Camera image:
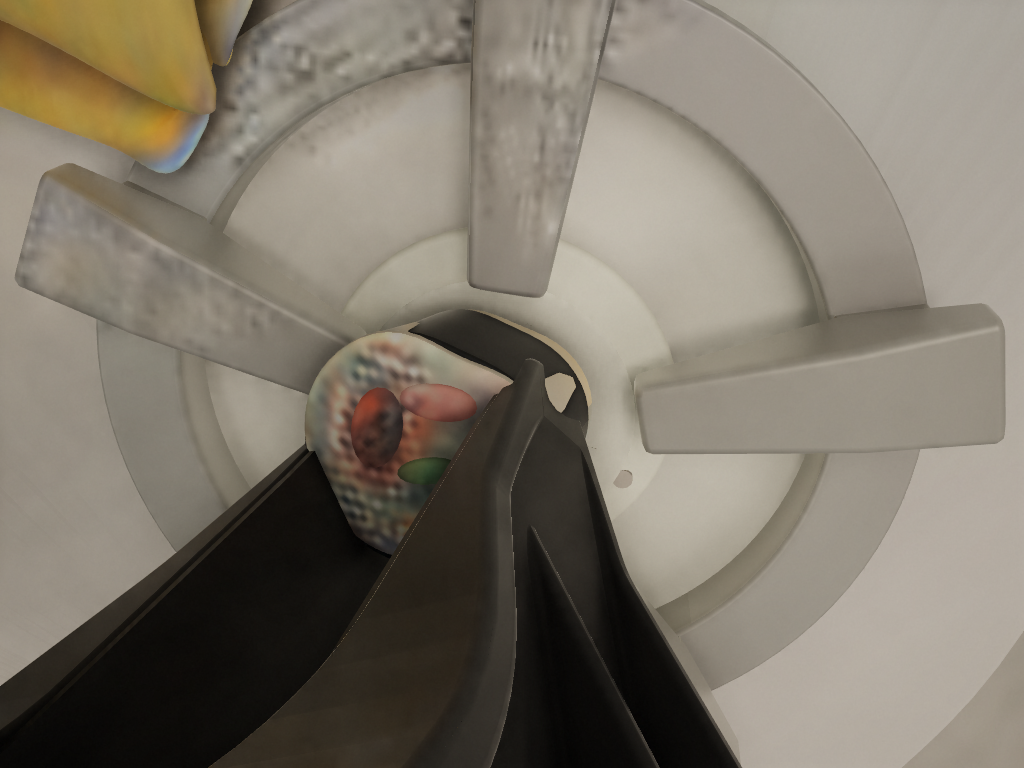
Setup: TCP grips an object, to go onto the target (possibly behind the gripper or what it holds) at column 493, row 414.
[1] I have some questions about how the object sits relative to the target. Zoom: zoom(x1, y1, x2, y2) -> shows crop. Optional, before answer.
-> zoom(240, 60, 780, 600)
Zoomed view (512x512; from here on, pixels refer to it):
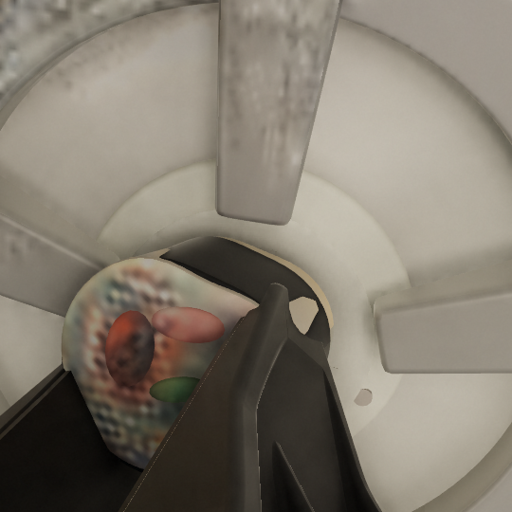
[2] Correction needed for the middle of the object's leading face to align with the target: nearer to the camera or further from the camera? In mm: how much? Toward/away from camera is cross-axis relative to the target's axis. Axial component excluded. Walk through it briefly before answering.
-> Leading end at (237, 335), target at (240, 336)
Gap along the axis ≈ 4.0 mm
Pushed straight on, it lands at (241, 324)
Its miss has a component of 11.5 px nearer to the camera
Scale that way ≈ 5.6 px/mm
Offset = 11.5 / 5.6 = 2.1 mm
Answer: Further, 2.1 mm
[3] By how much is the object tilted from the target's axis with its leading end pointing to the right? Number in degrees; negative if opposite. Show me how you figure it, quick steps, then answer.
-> Leading end at (237, 335)
20 mm back along its center line: (195, 388)
If it were straight, that would be at (218, 397)
The difference has a component of 25.0 px to the left
At about 7.28 px/mm, that's 25.0 / 7.28 = 3.4 mm
Its back end leans asin(3.4 / 20) = 10° that way, so its leading end points to the right
Answer: 10
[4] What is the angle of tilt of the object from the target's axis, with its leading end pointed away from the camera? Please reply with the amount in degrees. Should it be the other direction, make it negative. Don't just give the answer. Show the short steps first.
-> Leading end at (237, 335)
20 mm back along its center line: (195, 388)
If it were straight, that would be at (218, 397)
The difference has a component of 1.4 px nearer to the camera
At about 6.31 px/mm, that's 1.4 / 6.31 = 0.2 mm
Its back end leans asin(0.2 / 20) = 1° that way, so its leading end points further from the camera
Answer: 1
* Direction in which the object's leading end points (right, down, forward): [0.27, -0.34, 0.90]
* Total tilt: 10°
